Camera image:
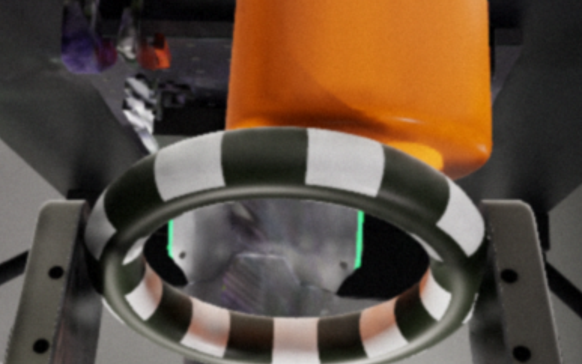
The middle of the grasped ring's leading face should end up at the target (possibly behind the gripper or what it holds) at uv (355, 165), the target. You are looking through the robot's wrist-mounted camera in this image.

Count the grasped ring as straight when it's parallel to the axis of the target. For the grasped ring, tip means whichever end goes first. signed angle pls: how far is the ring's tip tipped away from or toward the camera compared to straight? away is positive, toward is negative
+22.5°
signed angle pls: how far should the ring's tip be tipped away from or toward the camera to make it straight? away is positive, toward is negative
-22.5°
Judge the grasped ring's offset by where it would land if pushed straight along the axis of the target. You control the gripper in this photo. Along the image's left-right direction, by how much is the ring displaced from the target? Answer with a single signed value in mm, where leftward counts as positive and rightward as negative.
+10.2 mm
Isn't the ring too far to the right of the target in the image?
No
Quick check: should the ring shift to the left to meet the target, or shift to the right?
It should shift to the right.
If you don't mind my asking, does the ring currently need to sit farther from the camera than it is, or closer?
closer
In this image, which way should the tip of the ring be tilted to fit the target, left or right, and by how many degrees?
Right, 1.8 degrees
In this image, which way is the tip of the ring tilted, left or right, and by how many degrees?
Left, 1.8 degrees
